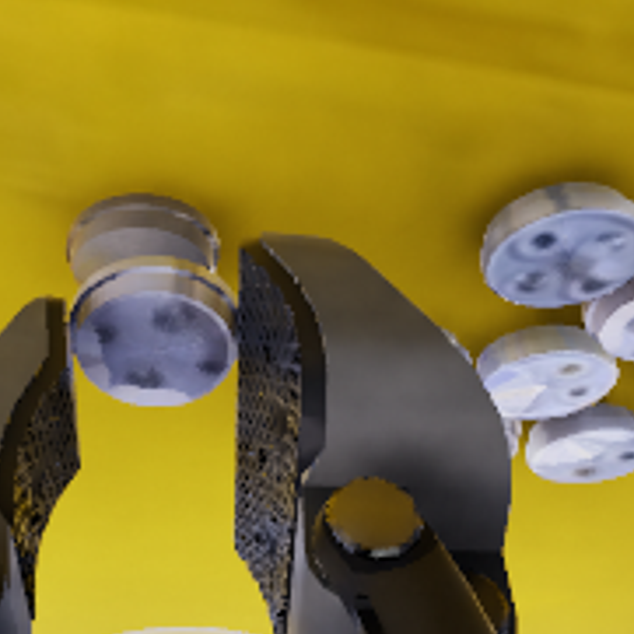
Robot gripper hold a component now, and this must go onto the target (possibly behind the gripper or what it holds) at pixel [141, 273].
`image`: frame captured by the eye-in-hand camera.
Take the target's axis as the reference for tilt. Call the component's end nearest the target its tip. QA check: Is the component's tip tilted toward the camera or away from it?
The tip is tilted 12° away from the camera.

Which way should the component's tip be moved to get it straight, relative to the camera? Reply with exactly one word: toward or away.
toward

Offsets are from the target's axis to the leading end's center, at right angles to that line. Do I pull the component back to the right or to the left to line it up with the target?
left

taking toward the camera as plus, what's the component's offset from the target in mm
+6.6 mm

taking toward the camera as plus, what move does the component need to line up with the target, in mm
-6.6 mm
